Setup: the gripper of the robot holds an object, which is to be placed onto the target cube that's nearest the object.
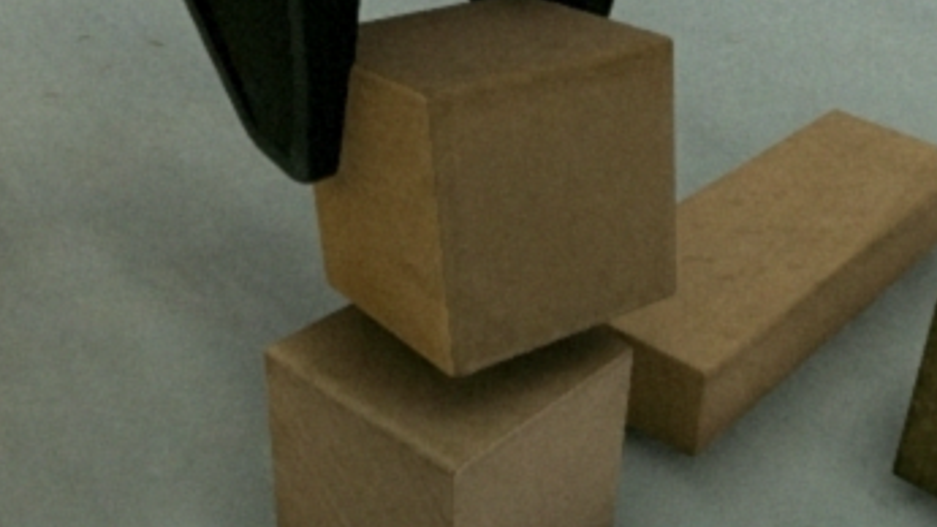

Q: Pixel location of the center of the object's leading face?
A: (498, 291)
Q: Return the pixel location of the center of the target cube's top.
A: (452, 345)
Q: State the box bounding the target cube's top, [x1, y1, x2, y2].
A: [257, 246, 639, 472]
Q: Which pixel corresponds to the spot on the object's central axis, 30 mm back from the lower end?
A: (478, 35)
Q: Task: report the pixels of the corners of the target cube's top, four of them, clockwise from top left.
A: (257, 346), (451, 246), (639, 344), (454, 472)
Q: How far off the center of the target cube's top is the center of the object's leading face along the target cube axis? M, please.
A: 0.0038 m
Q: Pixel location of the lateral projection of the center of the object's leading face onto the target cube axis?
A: (453, 317)
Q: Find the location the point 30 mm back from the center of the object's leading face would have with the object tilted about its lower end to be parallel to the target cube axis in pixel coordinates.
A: (509, 47)
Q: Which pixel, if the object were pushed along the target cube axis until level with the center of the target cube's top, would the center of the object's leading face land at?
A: (497, 317)
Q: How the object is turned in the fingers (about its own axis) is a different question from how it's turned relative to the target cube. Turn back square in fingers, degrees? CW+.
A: -8°
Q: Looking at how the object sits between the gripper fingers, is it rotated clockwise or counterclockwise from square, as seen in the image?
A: Clockwise
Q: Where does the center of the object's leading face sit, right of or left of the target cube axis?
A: Right
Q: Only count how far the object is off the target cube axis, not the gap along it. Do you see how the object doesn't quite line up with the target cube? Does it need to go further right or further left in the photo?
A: It needs to go further left.
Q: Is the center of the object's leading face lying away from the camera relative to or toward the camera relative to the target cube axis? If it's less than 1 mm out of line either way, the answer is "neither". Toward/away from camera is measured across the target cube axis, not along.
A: Away
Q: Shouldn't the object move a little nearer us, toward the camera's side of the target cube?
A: Yes
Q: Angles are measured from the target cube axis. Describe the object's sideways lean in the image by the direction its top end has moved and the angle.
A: Left, 6°
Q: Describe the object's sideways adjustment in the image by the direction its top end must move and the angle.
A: Right, 6°
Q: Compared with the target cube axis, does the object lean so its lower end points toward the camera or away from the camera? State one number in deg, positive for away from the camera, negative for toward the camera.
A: -7
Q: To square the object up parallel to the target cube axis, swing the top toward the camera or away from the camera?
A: Toward
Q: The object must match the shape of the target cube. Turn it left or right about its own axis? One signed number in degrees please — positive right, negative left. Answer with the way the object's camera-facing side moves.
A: 15
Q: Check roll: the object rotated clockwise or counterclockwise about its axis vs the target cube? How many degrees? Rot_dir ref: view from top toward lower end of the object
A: Clockwise, 15°
